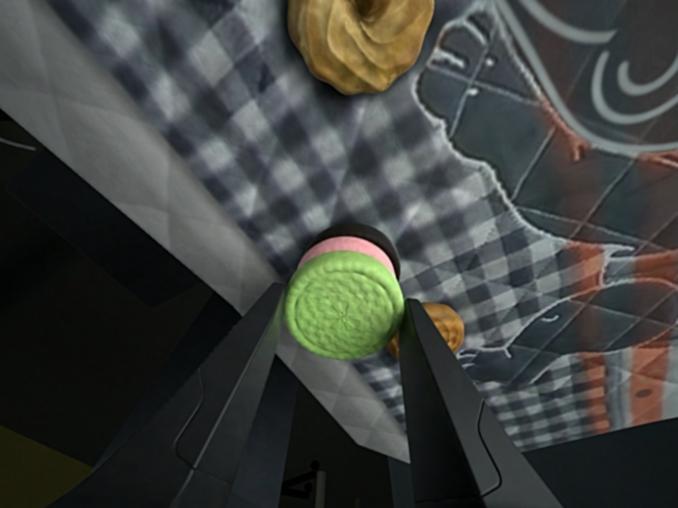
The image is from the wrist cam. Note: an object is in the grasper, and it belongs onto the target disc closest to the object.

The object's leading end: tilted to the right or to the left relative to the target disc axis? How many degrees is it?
0°

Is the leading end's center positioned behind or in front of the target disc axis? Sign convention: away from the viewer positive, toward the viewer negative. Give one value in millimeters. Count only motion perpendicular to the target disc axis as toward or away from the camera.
0.2

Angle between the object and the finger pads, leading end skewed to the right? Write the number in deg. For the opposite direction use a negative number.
0

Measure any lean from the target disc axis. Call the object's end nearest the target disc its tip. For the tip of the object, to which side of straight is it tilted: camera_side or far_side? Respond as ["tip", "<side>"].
["tip", "far_side"]

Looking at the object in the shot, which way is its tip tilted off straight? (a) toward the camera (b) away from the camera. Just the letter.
b

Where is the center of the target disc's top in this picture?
(345,293)

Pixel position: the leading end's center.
(343,299)

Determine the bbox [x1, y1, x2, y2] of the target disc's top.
[295, 250, 395, 329]

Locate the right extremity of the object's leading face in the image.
(399,300)

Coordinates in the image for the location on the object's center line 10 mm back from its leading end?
(343,316)

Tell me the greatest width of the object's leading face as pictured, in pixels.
112

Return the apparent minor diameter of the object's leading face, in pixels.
94

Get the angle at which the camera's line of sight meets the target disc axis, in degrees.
39

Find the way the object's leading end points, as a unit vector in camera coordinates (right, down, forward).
[0.02, -0.40, 0.91]

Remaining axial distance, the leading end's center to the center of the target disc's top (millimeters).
3.4 mm

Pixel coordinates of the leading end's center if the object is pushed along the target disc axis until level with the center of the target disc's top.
(343,294)
